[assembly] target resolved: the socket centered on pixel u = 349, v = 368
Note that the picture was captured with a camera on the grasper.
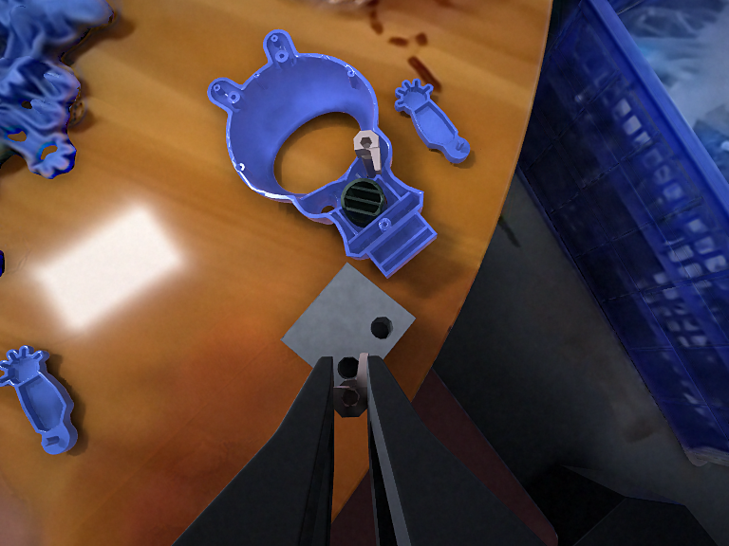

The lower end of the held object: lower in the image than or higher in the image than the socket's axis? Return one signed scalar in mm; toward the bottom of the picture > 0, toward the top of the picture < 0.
6.3
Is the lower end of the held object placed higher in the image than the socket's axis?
no
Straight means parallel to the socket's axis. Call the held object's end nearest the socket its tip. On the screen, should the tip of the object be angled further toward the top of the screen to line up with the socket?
Yes
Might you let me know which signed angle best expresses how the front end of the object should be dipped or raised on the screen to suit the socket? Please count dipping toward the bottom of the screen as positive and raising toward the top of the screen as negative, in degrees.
-2°
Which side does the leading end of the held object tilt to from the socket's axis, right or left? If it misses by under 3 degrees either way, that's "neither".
neither
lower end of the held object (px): [350, 389]
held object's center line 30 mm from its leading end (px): [350, 392]
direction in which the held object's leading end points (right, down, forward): [-0.03, 0.23, 0.97]
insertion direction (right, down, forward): [-0.02, 0.20, 0.98]
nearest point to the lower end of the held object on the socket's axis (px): [348, 368]
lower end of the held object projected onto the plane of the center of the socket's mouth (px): [350, 388]
